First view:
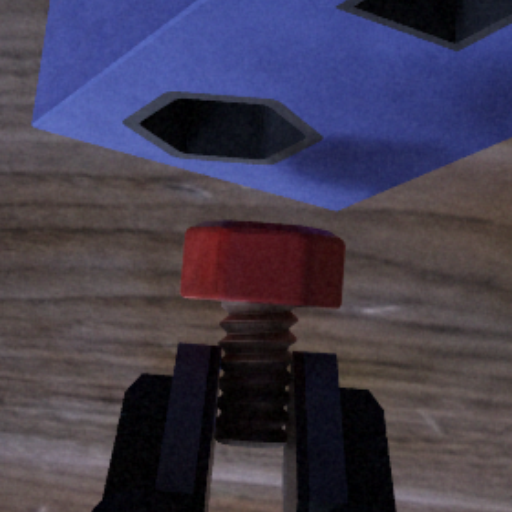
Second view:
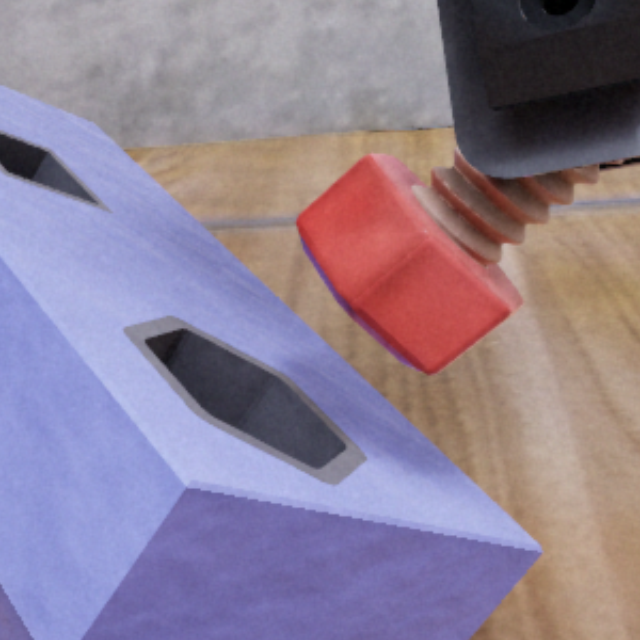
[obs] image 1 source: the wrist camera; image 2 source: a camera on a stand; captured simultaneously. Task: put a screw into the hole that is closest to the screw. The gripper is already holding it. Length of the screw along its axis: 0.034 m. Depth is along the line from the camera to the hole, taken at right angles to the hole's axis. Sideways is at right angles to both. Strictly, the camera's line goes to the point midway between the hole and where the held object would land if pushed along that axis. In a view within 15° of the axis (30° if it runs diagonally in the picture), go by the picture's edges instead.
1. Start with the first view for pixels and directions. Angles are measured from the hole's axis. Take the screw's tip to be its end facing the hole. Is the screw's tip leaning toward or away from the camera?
It's leaning toward the camera.
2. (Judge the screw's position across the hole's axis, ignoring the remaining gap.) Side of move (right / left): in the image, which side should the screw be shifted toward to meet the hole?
Left
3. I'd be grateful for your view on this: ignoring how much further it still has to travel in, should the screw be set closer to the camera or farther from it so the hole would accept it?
closer
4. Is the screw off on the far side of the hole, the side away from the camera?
Yes
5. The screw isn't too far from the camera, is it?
Yes, it is.
